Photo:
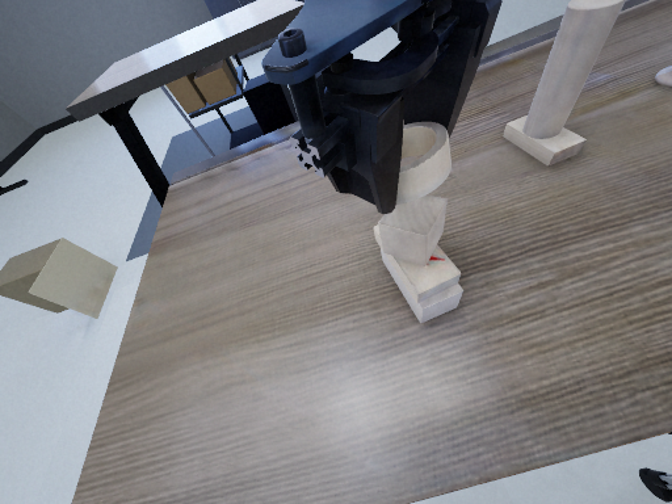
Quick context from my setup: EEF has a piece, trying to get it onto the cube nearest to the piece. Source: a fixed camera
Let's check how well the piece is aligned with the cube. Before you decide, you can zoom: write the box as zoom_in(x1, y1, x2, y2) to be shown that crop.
zoom_in(330, 120, 480, 270)
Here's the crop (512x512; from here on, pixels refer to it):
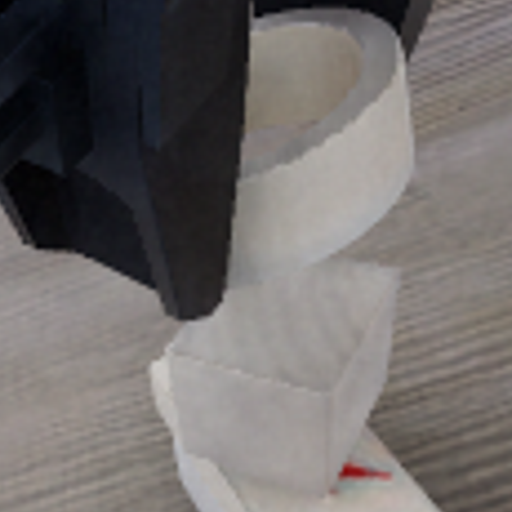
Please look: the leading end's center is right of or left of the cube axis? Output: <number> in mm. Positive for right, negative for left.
-3.5
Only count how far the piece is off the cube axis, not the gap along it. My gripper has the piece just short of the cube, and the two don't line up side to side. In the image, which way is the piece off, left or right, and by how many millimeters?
Left, 3.5 mm
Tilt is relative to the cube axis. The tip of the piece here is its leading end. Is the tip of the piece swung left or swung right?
It's swung right.
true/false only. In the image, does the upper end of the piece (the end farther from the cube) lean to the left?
true
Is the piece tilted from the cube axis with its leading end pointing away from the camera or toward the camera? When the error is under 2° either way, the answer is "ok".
toward
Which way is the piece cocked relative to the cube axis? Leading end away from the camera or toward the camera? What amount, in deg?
toward, 6°
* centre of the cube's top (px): [281, 309]
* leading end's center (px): [254, 192]
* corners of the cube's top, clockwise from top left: [238, 232], [402, 266], [332, 401], [162, 351]
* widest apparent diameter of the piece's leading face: 313 px
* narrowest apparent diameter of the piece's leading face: 160 px
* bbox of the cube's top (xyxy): [162, 232, 402, 401]
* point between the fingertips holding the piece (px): [234, 167]
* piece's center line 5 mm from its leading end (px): [246, 162]
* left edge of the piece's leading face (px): [115, 230]
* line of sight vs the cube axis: 43°
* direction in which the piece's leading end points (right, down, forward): [0.41, 0.63, 0.66]
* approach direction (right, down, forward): [0.25, 0.56, 0.79]
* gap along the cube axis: 25.7 mm
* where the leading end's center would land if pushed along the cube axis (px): [259, 315]
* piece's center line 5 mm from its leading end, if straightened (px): [253, 163]
